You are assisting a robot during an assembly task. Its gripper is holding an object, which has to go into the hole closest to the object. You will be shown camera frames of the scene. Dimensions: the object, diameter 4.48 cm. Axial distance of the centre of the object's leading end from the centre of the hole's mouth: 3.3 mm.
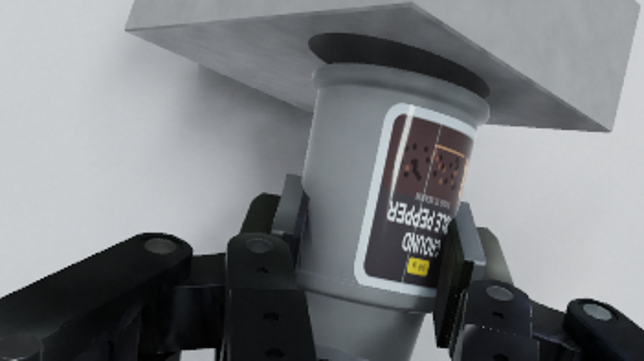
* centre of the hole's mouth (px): (398, 70)
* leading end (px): (402, 89)
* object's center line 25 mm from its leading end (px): (380, 187)
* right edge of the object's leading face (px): (489, 109)
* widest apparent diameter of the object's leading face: 180 px
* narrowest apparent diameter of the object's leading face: 38 px
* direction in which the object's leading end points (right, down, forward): [0.22, -0.96, 0.15]
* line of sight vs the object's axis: 78.0°
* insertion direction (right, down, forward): [0.27, -0.95, 0.17]
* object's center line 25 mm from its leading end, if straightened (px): (374, 185)
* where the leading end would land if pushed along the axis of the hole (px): (405, 77)
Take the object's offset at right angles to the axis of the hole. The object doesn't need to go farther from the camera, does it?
No, it doesn't.
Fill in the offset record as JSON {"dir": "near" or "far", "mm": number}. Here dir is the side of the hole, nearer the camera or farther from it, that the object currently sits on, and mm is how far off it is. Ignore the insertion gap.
{"dir": "far", "mm": 4.4}
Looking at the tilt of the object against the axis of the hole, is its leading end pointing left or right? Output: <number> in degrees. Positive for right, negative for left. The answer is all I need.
-3.1
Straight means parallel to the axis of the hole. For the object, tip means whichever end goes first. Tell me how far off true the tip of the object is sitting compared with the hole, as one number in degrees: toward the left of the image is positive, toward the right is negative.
3.1°
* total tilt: 3.4°
